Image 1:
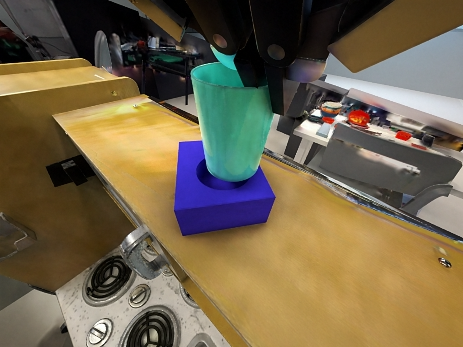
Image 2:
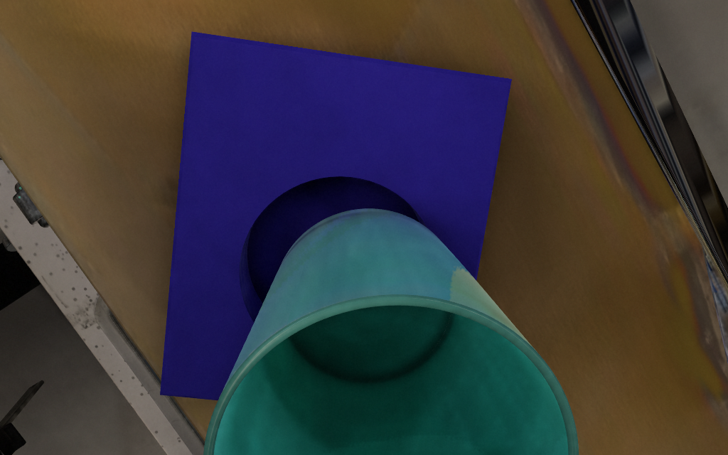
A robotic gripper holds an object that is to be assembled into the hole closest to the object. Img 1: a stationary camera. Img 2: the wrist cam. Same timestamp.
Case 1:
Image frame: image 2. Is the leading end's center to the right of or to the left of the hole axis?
right

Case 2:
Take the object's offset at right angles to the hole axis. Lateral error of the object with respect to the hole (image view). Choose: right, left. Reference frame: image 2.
Right
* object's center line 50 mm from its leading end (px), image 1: [235, 100]
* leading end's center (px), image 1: [232, 163]
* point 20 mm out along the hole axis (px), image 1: [224, 150]
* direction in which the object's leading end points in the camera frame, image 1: [-0.03, 0.71, 0.71]
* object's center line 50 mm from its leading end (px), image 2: [383, 404]
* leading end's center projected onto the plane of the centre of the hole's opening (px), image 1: [231, 170]

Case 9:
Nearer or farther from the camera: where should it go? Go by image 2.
nearer
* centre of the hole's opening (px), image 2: [339, 274]

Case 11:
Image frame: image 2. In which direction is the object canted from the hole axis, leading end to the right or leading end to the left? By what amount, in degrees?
right, 2°

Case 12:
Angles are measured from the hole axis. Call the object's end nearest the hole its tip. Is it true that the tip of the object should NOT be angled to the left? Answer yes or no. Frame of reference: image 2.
no
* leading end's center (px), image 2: [367, 297]
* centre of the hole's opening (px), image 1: [223, 169]
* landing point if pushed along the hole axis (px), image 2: [365, 287]

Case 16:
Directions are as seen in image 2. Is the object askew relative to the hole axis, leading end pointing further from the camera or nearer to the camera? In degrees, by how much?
nearer, 1°
